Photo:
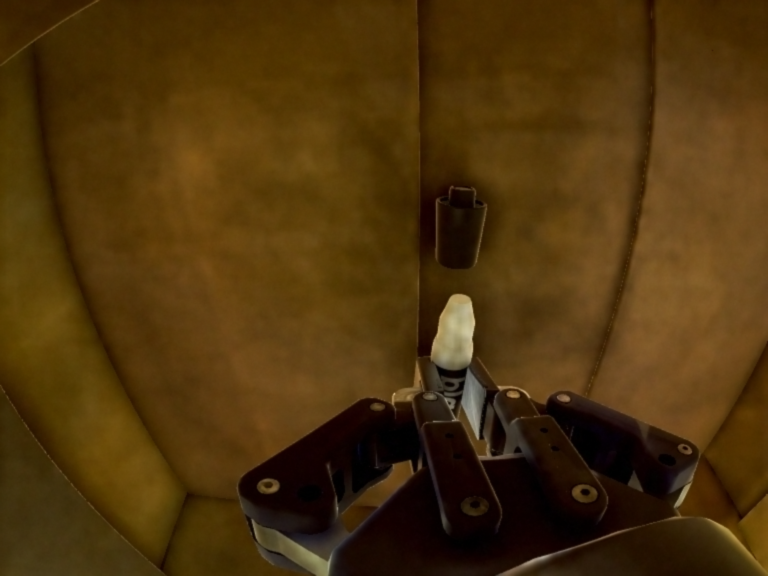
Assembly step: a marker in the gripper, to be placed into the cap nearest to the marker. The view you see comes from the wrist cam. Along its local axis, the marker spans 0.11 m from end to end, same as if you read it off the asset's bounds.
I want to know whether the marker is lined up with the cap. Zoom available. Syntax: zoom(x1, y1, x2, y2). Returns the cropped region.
zoom(370, 250, 550, 430)
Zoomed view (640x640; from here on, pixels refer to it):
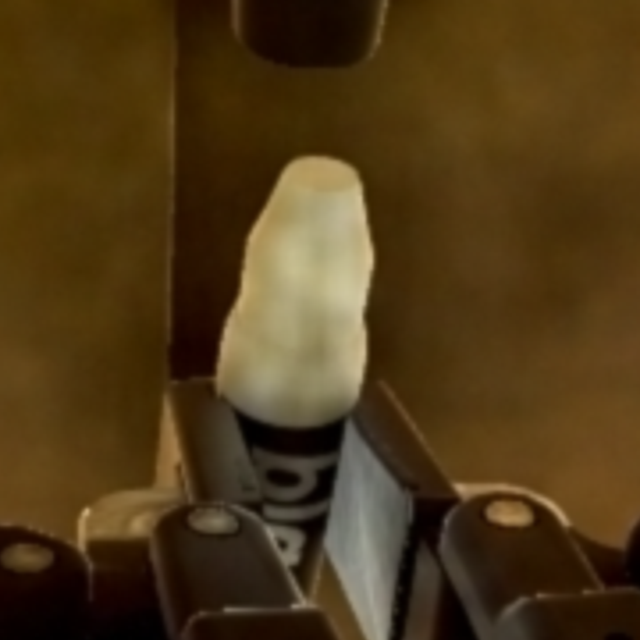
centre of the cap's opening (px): (305, 37)
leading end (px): (322, 174)
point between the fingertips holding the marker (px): (269, 445)
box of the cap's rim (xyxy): [236, 11, 374, 66]
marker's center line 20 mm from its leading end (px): (298, 324)
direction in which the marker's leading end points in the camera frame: [0.04, -0.89, -0.46]
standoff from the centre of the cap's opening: 15 mm
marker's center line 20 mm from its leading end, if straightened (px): (301, 323)
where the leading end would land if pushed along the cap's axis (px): (338, 48)

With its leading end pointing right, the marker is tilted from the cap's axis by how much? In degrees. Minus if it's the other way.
1

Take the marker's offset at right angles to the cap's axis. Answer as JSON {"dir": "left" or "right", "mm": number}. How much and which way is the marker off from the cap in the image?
{"dir": "right", "mm": 4}

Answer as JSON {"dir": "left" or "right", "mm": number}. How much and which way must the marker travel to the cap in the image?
{"dir": "left", "mm": 4}

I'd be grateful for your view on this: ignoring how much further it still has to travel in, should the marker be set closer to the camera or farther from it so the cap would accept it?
farther

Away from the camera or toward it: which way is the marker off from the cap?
toward
